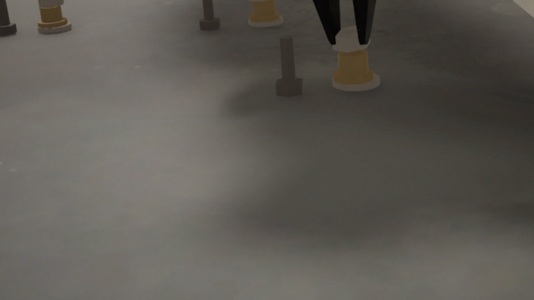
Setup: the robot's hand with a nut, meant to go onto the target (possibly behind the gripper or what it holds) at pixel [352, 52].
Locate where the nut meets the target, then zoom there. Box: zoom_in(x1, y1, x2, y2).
zoom_in(300, 0, 400, 100)
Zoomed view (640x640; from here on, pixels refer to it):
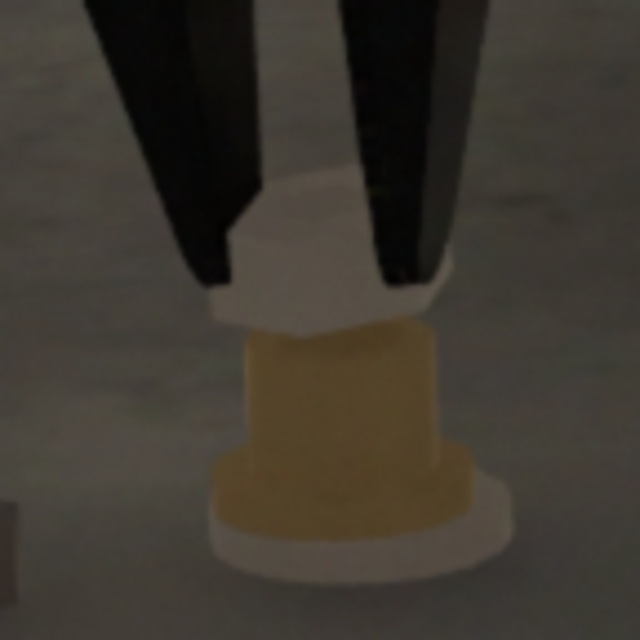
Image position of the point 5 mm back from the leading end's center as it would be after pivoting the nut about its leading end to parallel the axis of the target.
(330, 201)
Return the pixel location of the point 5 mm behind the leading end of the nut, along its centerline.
(322, 203)
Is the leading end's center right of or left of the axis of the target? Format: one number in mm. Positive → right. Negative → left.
-0.3
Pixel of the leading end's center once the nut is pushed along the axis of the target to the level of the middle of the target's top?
(334, 335)
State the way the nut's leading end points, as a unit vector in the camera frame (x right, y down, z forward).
[0.15, 0.90, 0.41]
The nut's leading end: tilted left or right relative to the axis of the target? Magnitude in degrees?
4.7° right
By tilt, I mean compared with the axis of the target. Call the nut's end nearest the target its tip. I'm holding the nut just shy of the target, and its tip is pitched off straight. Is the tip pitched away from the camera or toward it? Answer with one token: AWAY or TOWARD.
AWAY
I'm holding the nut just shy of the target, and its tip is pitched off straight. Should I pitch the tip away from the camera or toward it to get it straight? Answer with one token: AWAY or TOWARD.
TOWARD
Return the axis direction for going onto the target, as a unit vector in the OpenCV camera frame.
[0.07, 0.93, 0.37]
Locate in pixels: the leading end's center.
(333, 295)
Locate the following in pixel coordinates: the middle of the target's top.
(339, 336)
